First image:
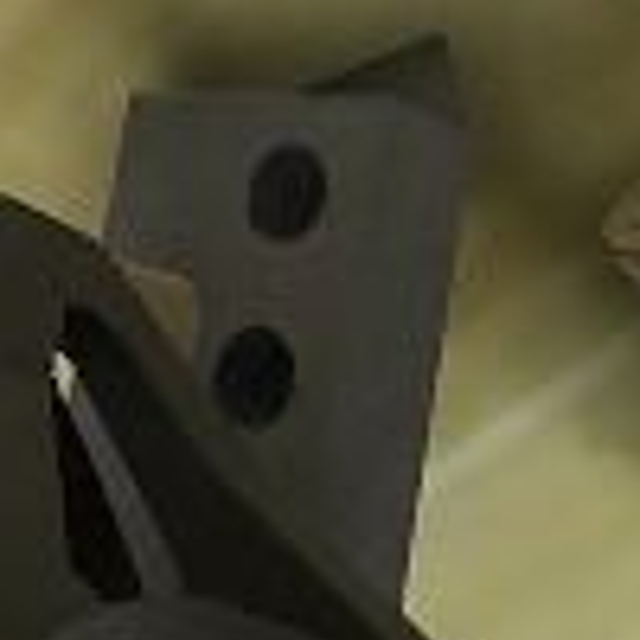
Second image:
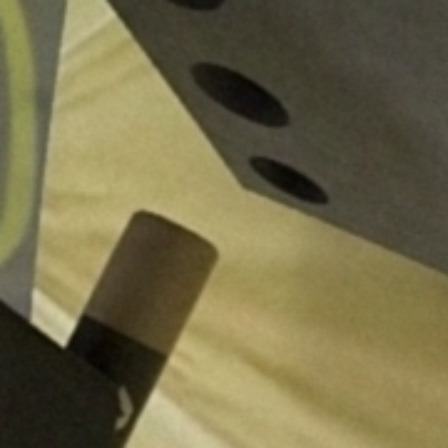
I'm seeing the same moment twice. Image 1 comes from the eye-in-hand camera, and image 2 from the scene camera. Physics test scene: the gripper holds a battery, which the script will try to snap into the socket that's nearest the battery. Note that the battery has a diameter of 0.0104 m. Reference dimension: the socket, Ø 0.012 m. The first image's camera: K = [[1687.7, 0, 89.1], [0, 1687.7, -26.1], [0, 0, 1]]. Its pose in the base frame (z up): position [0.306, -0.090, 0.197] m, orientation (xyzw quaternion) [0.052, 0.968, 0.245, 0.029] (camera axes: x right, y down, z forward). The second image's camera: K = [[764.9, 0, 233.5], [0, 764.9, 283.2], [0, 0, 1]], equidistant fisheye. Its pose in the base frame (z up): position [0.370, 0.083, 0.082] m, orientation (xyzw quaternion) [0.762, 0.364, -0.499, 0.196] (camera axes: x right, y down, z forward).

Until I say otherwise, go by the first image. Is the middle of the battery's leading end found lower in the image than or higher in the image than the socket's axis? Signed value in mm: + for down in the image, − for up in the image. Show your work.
Leading end at (168, 325), socket at (253, 378)
Gap along the axis ≈ 15.3 mm
Pushed straight in, it lands at (258, 350)
Its miss has a component of 28.3 px up in the image
Scale that way ≈ 8.91 px/mm
Offset = 28.3 / 8.91 = 3.2 mm
So: -3.2
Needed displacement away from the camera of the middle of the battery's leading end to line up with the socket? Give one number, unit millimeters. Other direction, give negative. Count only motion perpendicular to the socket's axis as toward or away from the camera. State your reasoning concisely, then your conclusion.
The first image: leading end at (168, 325), socket at (253, 378)
The second image: leading end at (178, 230), socket at (239, 96)
Let g be the gap along the axis, d the offset away from the first image's camera, and s the offset downward in the first image
s ≈ -3.2 mm
In the first image it looks 10.1 mm out along the axis: 0.65 g + 0.76 d + 0.01 s = 10.1
In the second image it looks 15.3 mm out along the axis: 0.94 g - 0.15 d - 0.3 s = 15.3
Solving: g = 15.3 mm, d = 0.3 mm
So: -0.3
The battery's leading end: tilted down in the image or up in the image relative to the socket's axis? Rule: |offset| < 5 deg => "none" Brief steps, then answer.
Leading end at (168, 325)
10 mm back along its center line: (103, 305)
If it were straight, that would be at (104, 308)
The difference has a component of 2.4 px up in the image
At about 9.67 px/mm, that's 2.4 / 9.67 = 0.2 mm
Its rear end leans asin(0.2 / 10) = 1° that way, so its leading end points down in the image
So: none
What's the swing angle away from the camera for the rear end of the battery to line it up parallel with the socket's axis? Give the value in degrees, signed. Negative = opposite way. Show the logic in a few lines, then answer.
Leading end at (168, 325)
10 mm back along its center line: (103, 305)
If it were straight, that would be at (104, 308)
The difference has a component of 2.4 px away from the camera
At about 6.6 px/mm, that's 2.4 / 6.6 = 0.4 mm
Its rear end leans asin(0.4 / 10) = 2° that way, so its leading end points toward the camera
So: -2
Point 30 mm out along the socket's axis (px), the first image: (66, 330)
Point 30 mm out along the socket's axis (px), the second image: (95, 346)
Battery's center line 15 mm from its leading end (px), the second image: (113, 358)
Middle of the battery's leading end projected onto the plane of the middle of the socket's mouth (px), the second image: (247, 110)
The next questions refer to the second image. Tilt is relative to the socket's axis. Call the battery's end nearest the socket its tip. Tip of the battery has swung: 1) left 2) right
1
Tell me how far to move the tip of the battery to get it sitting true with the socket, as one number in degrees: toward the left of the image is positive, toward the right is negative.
-2°
